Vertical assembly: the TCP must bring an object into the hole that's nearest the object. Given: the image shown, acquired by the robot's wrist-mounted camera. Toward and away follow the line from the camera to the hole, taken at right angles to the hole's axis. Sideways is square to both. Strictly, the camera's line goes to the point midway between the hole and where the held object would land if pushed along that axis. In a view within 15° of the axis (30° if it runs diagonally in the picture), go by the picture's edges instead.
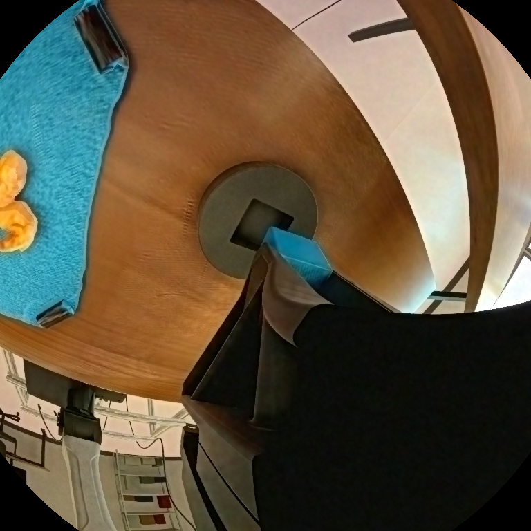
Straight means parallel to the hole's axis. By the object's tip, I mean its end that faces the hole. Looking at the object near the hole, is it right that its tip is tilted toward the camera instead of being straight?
No

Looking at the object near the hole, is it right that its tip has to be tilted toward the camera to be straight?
Yes

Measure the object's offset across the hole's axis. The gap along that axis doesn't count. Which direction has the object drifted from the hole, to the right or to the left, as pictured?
It has drifted to the right.

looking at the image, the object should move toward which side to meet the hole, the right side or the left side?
the left side

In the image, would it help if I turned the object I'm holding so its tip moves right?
No

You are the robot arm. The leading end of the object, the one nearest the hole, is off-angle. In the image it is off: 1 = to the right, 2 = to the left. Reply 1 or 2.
1

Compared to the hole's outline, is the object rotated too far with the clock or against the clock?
against

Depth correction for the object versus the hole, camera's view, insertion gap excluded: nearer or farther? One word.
nearer

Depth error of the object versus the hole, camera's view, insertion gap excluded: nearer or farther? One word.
farther

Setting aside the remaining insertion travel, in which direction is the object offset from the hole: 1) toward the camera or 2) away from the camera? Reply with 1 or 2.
2
